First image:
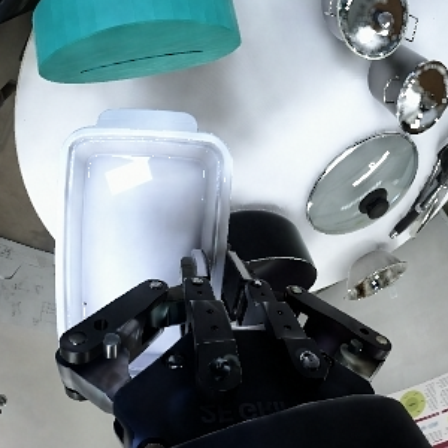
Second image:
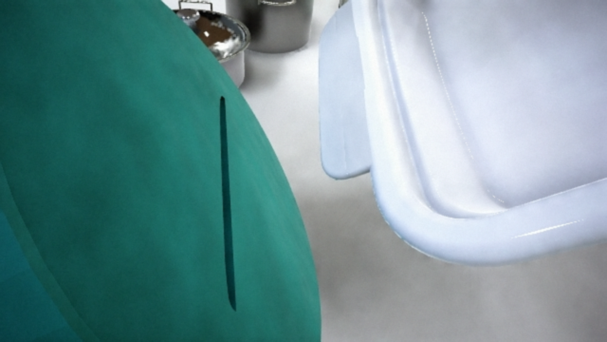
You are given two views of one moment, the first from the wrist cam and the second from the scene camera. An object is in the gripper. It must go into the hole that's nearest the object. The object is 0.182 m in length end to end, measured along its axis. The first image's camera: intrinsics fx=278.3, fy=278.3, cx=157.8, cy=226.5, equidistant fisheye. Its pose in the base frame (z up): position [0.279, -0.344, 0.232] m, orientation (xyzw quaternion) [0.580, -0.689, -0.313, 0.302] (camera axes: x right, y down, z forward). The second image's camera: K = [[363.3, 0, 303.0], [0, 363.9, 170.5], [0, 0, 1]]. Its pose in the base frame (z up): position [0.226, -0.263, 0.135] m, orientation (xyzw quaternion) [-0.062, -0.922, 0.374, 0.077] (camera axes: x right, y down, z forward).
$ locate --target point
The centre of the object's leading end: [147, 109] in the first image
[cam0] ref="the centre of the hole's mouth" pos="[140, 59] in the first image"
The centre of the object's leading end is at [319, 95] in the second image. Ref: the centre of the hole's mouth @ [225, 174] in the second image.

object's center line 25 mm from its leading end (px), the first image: [144, 151]
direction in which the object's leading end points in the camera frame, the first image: [0.07, -0.99, -0.10]
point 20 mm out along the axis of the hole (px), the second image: [288, 143]
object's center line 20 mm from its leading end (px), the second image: [393, 48]
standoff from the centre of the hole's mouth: 33.3 mm
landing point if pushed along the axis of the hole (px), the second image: [204, 154]
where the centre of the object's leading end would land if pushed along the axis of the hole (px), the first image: [138, 55]
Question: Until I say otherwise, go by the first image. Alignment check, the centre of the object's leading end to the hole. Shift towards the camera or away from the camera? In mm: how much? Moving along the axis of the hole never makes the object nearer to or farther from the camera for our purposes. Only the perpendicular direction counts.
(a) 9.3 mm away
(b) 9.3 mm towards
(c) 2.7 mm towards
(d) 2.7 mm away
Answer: a
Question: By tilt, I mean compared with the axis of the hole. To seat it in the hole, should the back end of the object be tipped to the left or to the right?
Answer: right
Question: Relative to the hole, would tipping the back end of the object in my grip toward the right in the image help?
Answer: Yes
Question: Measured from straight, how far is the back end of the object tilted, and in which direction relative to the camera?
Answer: 14.3°, toward the camera
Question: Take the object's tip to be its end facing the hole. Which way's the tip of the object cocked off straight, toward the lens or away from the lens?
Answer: Away
